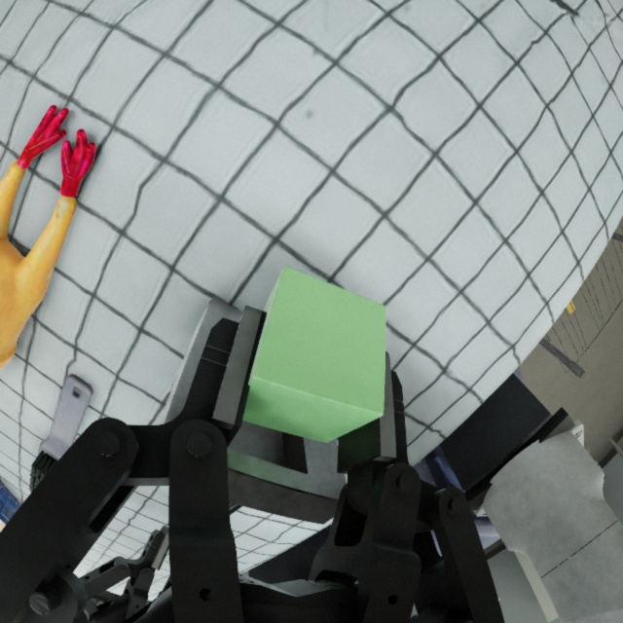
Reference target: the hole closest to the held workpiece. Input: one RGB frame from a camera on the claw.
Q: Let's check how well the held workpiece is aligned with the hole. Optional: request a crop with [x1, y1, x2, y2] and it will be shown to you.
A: [160, 240, 450, 530]
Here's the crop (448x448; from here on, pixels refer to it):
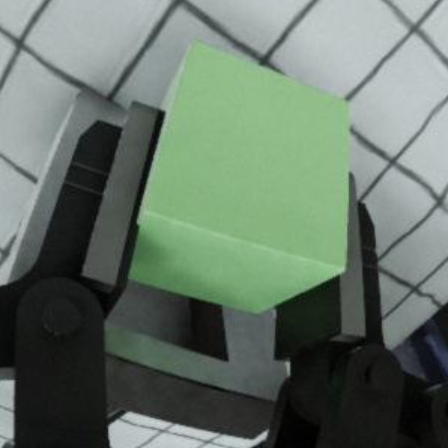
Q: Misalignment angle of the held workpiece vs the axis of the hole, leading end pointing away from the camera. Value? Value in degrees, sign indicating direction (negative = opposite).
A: 32
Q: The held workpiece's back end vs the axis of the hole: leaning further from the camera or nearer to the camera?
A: nearer
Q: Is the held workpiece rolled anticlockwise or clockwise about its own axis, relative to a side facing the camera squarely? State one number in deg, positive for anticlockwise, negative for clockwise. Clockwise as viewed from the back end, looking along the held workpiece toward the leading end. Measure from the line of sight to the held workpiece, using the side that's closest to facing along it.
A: 27
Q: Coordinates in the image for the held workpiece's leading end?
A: (200, 220)
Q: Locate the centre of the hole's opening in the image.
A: (157, 276)
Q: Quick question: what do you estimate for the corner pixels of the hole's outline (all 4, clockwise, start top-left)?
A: (97, 197), (215, 251), (229, 362), (76, 308)
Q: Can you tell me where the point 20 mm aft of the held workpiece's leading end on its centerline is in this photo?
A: (232, 185)
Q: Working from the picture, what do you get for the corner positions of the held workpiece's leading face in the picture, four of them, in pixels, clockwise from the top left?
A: (148, 131), (275, 176), (257, 314), (107, 272)
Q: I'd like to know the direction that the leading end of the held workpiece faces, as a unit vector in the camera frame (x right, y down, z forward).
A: [-0.37, 0.54, 0.76]
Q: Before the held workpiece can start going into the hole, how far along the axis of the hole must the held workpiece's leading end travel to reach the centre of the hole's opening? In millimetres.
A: 20.5 mm
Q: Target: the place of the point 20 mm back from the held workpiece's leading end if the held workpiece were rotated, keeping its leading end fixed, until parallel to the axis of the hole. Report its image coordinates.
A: (250, 156)
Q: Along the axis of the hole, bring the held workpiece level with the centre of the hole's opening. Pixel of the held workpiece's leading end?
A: (156, 275)
